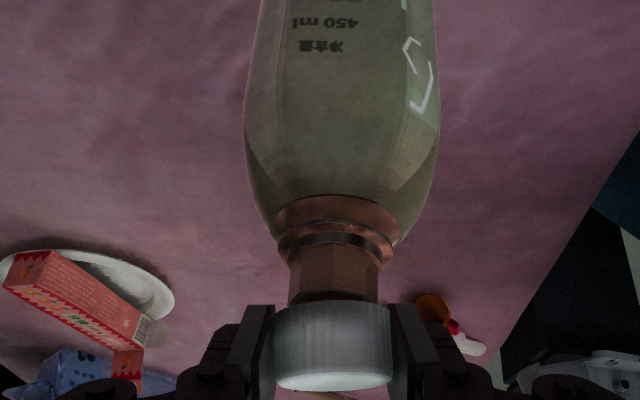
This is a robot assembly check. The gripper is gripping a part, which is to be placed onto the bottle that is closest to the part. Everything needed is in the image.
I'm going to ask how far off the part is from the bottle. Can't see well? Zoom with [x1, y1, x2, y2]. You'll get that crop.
[230, 180, 450, 400]
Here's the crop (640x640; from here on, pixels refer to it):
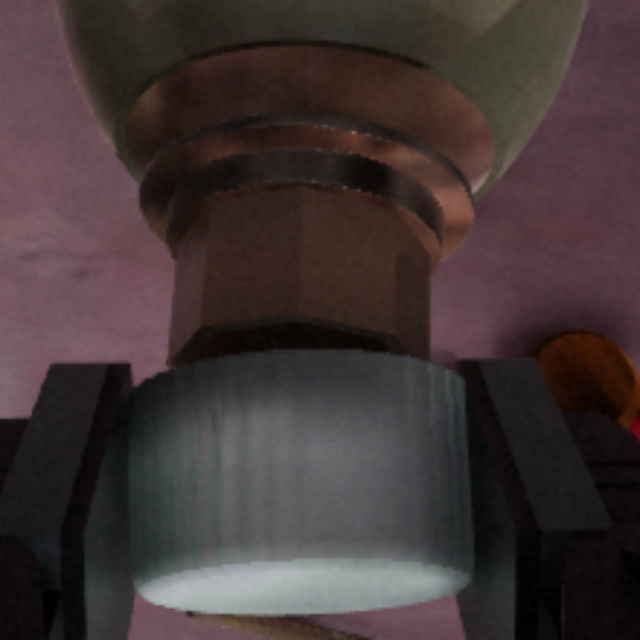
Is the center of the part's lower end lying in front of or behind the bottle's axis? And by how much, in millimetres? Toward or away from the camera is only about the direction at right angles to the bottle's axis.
7 mm in front
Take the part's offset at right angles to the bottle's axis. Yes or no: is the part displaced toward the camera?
Yes
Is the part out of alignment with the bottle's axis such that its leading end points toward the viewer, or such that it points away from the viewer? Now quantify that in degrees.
9° toward
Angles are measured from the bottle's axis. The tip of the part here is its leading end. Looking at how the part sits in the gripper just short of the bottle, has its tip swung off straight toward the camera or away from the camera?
Its tip has swung 9° toward the camera.
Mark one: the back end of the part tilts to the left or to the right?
right
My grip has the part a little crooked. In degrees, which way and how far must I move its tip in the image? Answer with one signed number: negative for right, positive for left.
-5°
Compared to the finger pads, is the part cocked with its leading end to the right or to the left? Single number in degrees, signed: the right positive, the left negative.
-1
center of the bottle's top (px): [298, 372]
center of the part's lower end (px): [297, 394]
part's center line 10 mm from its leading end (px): [301, 513]
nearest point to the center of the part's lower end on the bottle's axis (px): [295, 426]
